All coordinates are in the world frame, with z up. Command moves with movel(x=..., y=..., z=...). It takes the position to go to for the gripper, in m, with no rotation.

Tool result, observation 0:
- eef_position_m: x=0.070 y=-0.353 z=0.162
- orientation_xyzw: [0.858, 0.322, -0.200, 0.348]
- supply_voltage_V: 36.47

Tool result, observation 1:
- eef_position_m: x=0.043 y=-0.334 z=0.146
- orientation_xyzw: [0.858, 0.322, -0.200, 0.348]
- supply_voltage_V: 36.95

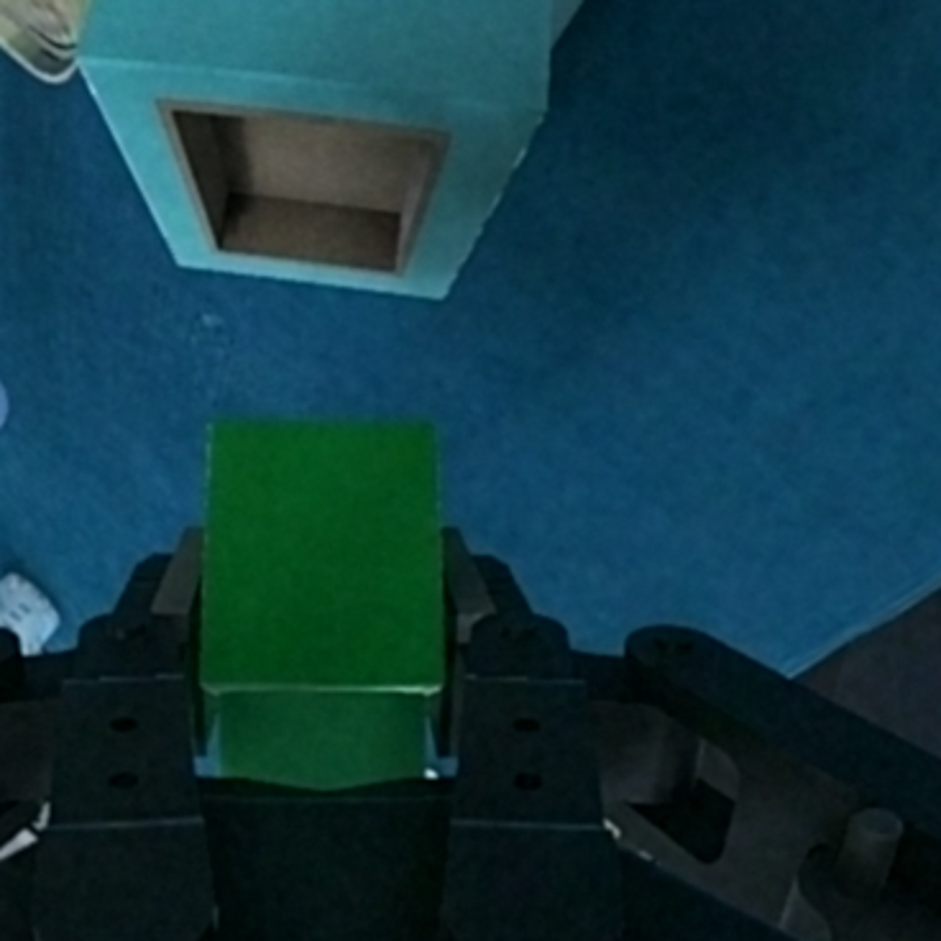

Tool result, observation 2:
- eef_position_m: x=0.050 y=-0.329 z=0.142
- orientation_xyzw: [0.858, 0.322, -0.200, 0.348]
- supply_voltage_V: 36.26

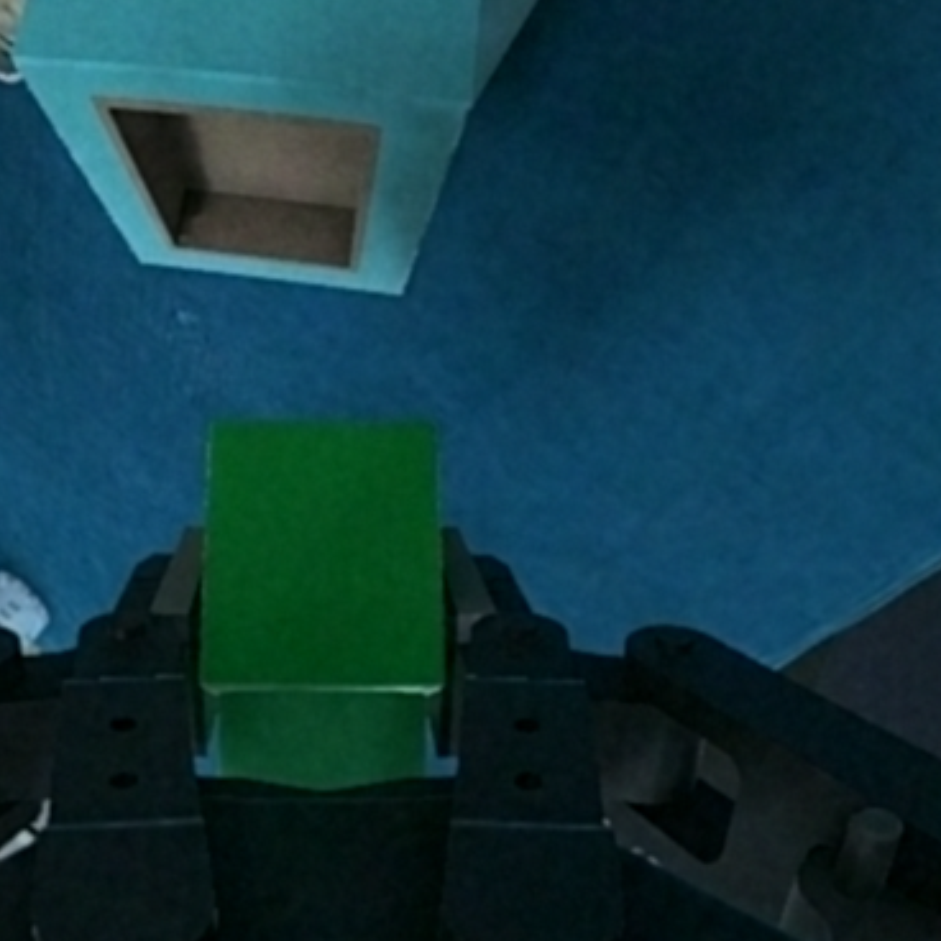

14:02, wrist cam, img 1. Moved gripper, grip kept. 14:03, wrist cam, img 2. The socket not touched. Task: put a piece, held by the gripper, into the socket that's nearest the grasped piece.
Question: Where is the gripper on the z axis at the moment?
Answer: 0.142 m
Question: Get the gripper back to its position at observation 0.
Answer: movel(x=0.070, y=-0.353, z=0.162)
